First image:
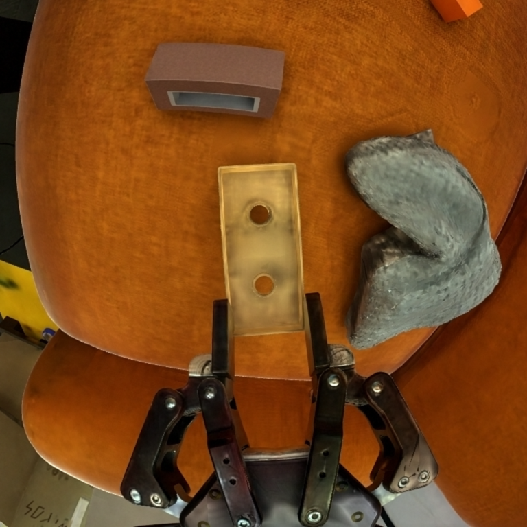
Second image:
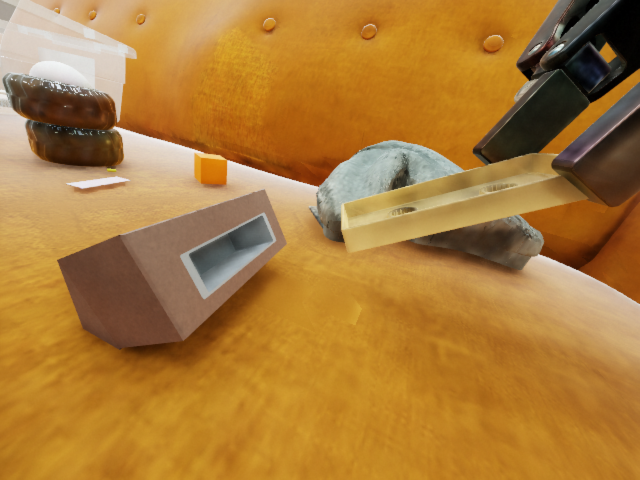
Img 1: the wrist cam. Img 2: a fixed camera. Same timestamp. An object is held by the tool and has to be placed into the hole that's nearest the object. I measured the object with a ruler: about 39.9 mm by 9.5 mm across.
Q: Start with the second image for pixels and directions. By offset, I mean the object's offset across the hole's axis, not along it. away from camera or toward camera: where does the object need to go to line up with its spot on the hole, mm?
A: toward camera, 28.9 mm
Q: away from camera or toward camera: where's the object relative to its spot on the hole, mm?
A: away from camera, 28.9 mm
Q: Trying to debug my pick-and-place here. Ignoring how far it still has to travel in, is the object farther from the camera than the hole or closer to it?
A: Farther
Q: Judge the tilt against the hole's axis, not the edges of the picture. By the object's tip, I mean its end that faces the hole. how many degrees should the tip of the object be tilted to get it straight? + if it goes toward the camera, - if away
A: -10°
